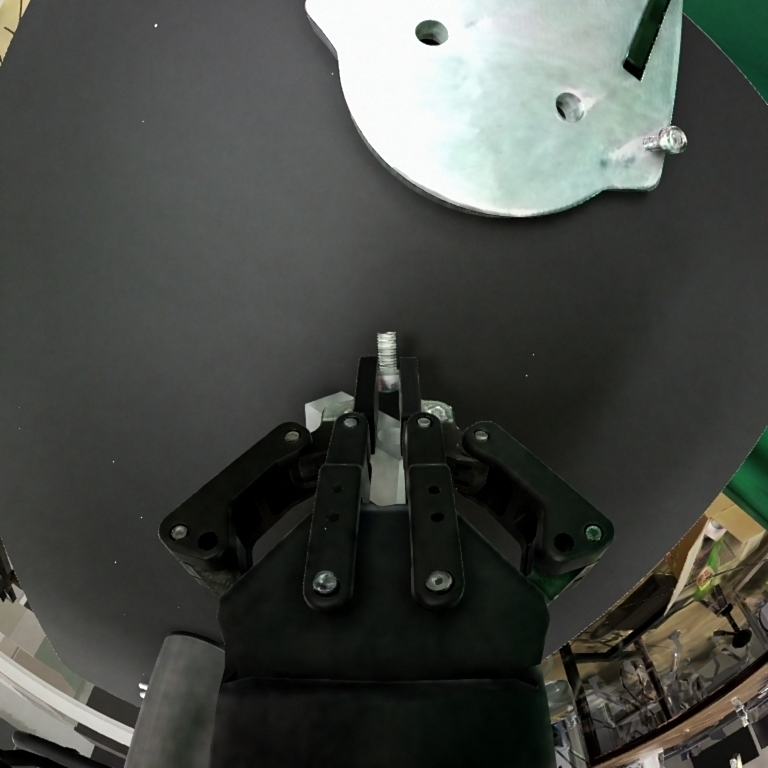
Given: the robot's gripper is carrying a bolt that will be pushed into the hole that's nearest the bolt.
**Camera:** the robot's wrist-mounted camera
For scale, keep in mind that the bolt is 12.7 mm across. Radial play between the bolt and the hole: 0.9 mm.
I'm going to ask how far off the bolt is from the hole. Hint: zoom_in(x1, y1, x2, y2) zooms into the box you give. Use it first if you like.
zoom_in(300, 320, 480, 500)
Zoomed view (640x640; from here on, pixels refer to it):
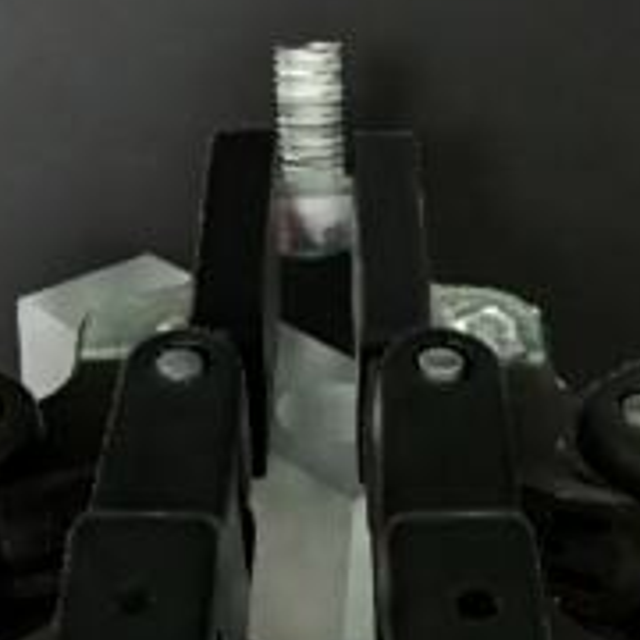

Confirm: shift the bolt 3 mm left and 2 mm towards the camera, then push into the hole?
Not yet. That move goes the wrong way. Tilt the bolt's tail end 4 degrees right and 11 degrees towards the camera, pivoting on its leading end. Shift the bolt 3 mm right and 2 mm towards the camera. Then slide it straight in.

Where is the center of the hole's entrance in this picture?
(332,411)

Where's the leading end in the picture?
(313,246)

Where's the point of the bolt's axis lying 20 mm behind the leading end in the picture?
(308,81)

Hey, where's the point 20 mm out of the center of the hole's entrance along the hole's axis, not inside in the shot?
(340,268)

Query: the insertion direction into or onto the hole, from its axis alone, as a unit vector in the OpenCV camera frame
[-0.04, 0.91, 0.41]

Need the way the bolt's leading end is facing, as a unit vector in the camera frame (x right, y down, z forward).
[0.03, 0.97, 0.22]

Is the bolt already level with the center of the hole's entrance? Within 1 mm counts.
No

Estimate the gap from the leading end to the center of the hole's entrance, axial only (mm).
22 mm

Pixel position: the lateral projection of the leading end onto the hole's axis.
(341,255)

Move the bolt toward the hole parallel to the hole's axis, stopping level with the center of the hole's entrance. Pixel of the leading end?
(306,401)

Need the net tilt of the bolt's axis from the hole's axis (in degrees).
12 degrees
